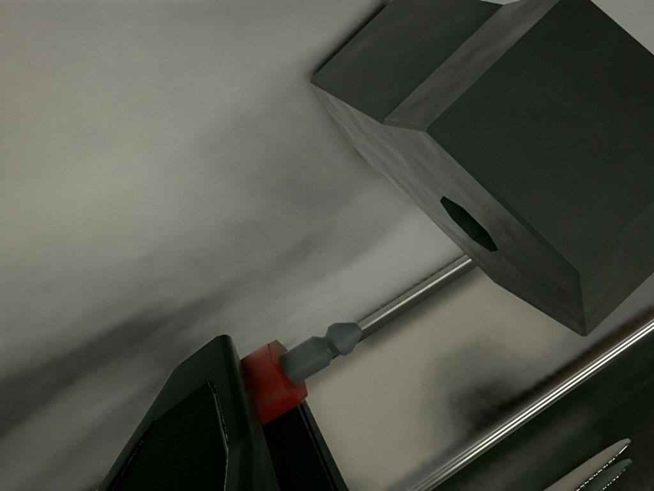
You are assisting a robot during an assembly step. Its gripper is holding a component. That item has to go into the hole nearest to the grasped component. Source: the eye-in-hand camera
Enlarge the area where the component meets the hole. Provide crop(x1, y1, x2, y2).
crop(140, 120, 500, 480)
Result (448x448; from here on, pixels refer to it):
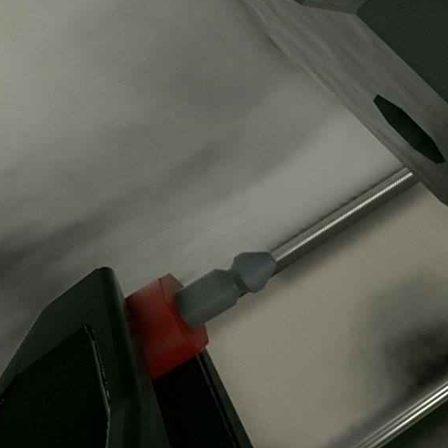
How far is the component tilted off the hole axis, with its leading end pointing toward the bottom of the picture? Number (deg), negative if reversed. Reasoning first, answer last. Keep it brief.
Leading end at [273, 257]
20 mm back along its center line: [158, 326]
If it were straight, that would be at [172, 355]
The difference has a component of 30.9 px toward the top of the picture
At about 6.99 px/mm, that's 30.9 / 6.99 = 4.4 mm
Its back end leans asin(4.4 / 20) = 13° that way, so its leading end points toward the bottom of the picture
So: 13
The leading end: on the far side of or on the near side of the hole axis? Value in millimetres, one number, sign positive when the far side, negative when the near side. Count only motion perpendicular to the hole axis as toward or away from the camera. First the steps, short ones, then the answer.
Leading end at [273, 257], hole at [408, 130]
Gap along the axis ≈ 25.6 mm
Pushed straight in, it lands at [403, 133]
Its miss has a component of 5.7 px to the far side
Scale that way ≈ 1.51 px/mm
Offset = 5.7 / 1.51 = 3.8 mm
So: 3.8
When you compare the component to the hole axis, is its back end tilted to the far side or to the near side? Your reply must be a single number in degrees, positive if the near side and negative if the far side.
-6
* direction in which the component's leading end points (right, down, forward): [0.84, -0.53, -0.14]
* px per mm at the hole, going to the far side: 1.6
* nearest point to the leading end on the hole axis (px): [272, 259]
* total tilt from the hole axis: 14 degrees
